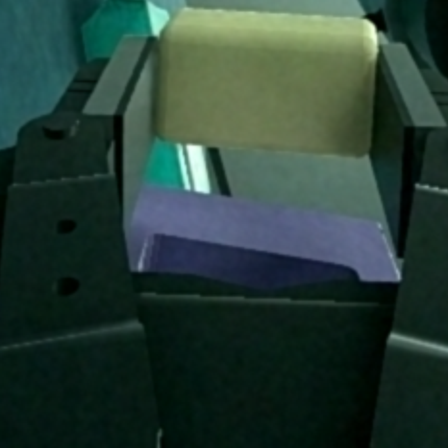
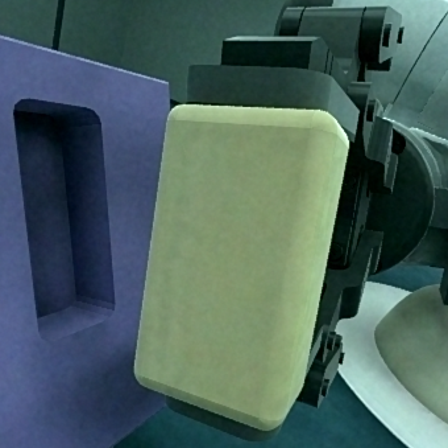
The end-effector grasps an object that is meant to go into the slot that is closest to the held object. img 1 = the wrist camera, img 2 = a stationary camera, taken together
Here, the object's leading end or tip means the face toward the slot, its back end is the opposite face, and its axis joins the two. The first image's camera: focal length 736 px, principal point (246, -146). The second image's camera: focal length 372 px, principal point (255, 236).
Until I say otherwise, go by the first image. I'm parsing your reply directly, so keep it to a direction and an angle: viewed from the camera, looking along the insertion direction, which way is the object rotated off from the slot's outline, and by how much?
clockwise 7°
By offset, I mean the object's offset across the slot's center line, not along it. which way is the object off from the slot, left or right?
left
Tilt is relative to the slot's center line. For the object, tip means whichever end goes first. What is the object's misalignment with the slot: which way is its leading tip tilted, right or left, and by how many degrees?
Right, 8 degrees
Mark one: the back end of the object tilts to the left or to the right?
left
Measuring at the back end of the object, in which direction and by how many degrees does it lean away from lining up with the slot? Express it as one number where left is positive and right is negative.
+8°
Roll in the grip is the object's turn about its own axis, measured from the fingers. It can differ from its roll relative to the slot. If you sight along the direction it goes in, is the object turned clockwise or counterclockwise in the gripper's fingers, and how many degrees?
Clockwise, 6 degrees
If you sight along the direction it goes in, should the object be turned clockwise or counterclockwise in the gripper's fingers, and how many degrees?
Counterclockwise, 6 degrees
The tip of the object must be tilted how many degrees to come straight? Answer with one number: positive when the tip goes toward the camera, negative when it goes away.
+9°
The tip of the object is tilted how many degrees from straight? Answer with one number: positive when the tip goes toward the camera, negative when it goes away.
-9°
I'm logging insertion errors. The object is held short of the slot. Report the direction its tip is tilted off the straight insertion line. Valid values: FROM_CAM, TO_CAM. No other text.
FROM_CAM
